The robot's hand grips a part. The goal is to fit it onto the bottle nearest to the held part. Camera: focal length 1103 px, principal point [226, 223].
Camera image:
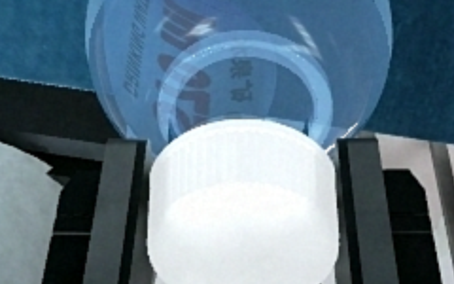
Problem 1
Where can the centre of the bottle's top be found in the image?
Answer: [244, 115]
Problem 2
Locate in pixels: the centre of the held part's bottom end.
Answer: [242, 187]
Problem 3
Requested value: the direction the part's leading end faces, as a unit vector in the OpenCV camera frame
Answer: [0.01, -0.75, 0.67]
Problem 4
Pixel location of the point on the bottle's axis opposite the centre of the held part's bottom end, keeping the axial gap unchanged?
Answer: [245, 178]
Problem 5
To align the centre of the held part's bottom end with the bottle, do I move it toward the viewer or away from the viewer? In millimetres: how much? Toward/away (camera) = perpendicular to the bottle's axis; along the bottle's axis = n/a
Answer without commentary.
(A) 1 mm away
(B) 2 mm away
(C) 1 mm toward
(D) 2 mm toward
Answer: D
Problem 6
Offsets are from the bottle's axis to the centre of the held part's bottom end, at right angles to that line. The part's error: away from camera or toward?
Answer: Away from the camera.
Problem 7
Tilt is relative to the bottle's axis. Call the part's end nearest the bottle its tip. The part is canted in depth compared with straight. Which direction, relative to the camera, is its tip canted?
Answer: Toward the camera
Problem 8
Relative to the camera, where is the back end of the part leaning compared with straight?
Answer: Away from the camera
